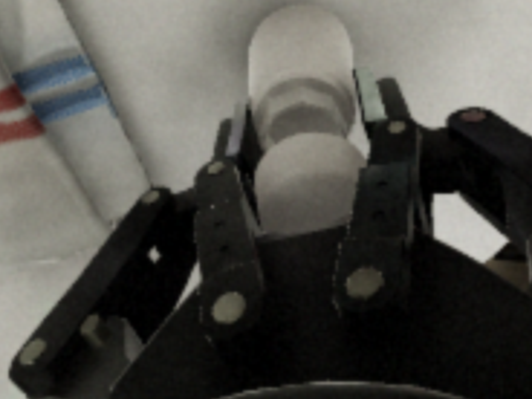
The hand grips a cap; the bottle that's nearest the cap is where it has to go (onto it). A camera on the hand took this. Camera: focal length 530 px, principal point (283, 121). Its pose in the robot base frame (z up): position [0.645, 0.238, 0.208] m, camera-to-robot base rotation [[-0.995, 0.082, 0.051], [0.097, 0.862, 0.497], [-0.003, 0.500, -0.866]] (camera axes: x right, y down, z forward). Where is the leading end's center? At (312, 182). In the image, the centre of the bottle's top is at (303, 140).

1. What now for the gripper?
Tilt the cap's rear end 4 degrees nearer to the camera, pivoting on its leading end. Move the cap 1.9 mm to the left. Then guide it straight on.

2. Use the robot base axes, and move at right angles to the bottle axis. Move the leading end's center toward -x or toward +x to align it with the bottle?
+x

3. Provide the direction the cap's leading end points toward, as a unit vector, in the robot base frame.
[0.00, -0.06, -1.00]

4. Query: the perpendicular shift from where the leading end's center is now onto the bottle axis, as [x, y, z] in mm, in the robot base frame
[1.8, -0.5, 0.0]
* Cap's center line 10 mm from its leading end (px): (314, 207)
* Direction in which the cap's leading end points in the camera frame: [0.00, -0.55, 0.83]
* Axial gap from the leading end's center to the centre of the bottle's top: 21.4 mm
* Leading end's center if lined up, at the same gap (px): (305, 181)
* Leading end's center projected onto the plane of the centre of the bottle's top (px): (309, 141)
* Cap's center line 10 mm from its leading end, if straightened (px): (314, 205)
